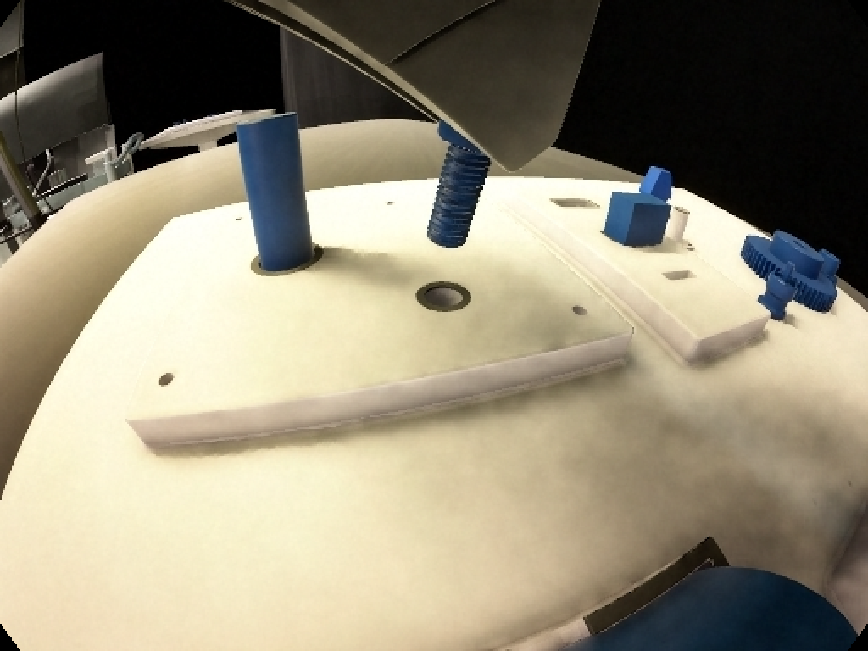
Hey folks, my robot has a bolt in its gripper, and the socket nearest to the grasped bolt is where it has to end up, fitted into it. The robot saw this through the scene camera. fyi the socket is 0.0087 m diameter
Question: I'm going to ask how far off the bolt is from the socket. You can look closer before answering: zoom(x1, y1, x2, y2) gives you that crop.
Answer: zoom(270, 70, 590, 390)
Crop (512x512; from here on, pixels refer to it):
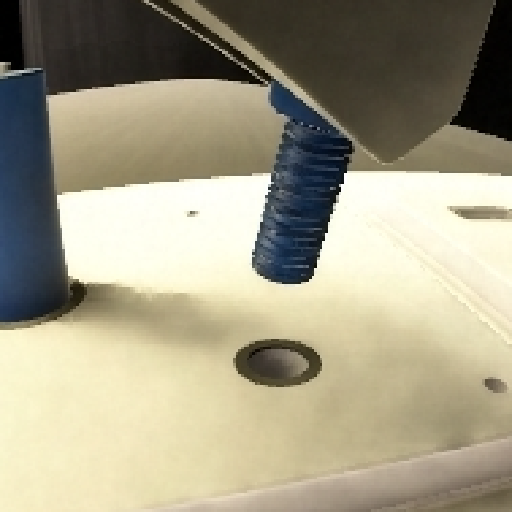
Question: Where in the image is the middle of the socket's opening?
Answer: (278, 361)
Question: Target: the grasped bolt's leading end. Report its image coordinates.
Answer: (282, 267)
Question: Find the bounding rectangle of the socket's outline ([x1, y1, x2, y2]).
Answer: [247, 345, 308, 378]
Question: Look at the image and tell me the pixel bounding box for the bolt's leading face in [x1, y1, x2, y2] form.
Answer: [250, 249, 313, 286]
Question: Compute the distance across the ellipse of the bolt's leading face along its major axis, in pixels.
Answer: 65
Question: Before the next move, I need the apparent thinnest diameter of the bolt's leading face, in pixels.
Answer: 33
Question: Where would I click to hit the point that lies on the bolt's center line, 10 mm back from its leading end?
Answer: (302, 196)
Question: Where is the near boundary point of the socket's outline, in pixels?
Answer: (277, 378)
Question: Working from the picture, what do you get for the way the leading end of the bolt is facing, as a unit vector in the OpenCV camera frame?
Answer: [-0.21, 0.67, 0.71]
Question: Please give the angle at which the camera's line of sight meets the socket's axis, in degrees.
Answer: 57
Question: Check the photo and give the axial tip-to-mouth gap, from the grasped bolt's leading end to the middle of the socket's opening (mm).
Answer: 15.8
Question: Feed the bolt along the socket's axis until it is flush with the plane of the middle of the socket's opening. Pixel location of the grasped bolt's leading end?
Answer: (278, 372)
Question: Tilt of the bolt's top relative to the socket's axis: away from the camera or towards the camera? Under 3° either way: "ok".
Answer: towards
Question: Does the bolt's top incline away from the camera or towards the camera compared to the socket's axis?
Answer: towards
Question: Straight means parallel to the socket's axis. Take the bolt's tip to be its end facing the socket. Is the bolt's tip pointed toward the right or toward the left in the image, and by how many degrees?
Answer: Toward the left, 12°
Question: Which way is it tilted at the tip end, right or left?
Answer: left
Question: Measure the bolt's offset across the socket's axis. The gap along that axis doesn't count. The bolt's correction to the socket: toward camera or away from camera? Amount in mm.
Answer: Away from camera, 2.8 mm.
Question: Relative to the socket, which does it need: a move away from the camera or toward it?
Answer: away
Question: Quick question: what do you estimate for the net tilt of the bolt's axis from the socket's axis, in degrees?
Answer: 14
